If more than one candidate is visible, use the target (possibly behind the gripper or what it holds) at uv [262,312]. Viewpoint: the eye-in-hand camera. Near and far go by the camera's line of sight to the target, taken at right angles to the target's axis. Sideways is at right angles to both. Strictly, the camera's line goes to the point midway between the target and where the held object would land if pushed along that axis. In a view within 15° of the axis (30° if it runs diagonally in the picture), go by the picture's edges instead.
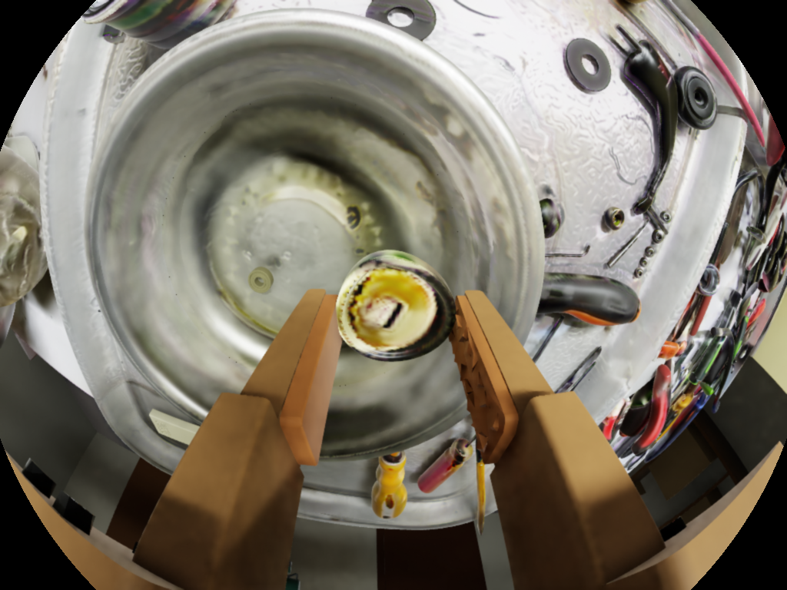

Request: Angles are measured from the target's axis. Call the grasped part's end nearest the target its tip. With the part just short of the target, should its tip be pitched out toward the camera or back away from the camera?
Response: Back away from the camera
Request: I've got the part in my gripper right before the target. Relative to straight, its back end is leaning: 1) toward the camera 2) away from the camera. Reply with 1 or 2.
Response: 2
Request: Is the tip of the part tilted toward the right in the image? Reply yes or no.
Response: no
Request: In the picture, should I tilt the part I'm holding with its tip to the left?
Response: No
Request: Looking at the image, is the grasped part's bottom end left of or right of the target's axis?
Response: Right
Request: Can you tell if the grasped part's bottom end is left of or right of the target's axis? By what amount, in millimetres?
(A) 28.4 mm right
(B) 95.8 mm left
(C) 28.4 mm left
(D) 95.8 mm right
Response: A
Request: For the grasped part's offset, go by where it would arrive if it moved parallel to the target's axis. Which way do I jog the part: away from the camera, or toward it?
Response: away
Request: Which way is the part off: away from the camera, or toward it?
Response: toward
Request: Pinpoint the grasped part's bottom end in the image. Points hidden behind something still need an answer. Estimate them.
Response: [391, 305]
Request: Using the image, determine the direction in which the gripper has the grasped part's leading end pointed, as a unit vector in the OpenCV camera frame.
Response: [-0.02, -0.59, 0.81]
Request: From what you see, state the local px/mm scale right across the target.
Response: 3.8
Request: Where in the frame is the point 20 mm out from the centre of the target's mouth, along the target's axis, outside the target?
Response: [231, 365]
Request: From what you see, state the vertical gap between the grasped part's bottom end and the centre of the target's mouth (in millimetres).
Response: 3.5 mm
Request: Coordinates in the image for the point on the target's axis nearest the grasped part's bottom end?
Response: [258, 320]
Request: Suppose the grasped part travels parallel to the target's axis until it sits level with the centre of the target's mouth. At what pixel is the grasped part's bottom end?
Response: [391, 298]
